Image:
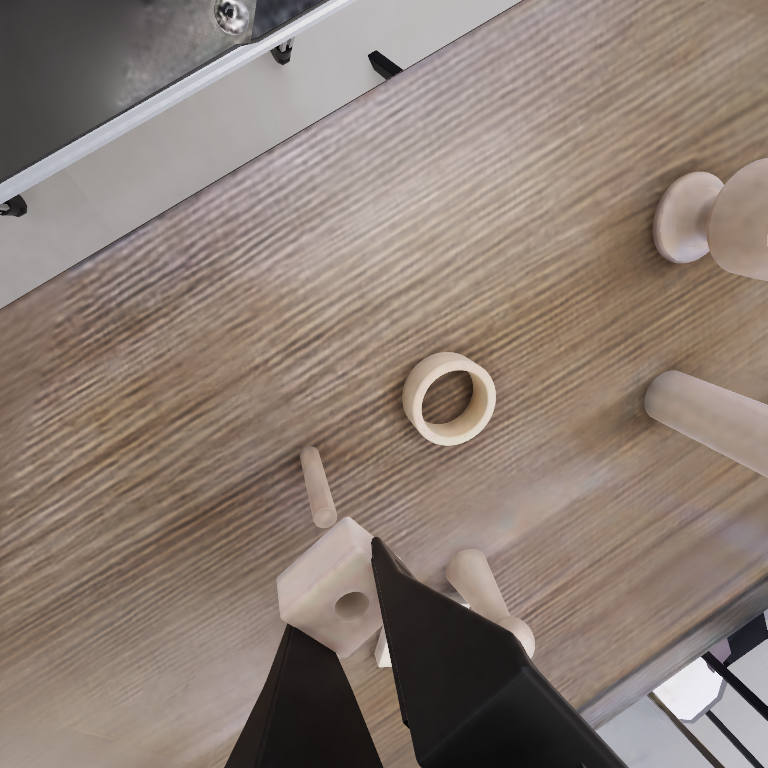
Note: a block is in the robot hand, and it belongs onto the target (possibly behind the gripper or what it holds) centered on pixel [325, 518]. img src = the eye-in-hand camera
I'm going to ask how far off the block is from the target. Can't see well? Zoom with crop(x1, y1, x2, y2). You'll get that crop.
crop(220, 410, 420, 610)
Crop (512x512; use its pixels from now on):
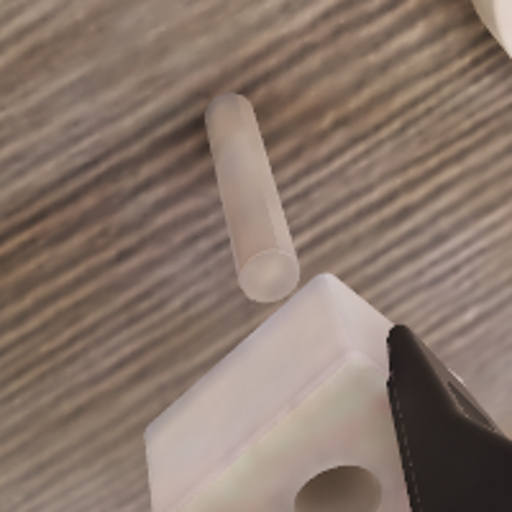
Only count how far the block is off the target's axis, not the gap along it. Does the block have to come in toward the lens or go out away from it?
in
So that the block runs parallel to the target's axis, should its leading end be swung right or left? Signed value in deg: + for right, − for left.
+1.2
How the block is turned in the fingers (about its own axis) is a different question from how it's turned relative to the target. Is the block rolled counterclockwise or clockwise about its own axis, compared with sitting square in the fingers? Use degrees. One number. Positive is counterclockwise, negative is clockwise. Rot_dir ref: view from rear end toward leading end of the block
+0.8
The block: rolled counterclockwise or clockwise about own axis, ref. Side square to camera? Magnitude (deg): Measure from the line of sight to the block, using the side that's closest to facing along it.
28.7° counterclockwise
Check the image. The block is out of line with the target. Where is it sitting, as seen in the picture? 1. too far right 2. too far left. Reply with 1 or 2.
1
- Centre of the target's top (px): [270, 278]
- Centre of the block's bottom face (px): [309, 407]
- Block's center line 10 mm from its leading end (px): [326, 466]
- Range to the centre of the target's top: 17.5 cm
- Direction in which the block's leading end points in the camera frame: [-0.29, -0.33, 0.90]
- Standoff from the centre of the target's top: 23.1 mm
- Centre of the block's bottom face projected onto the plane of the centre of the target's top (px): [280, 295]
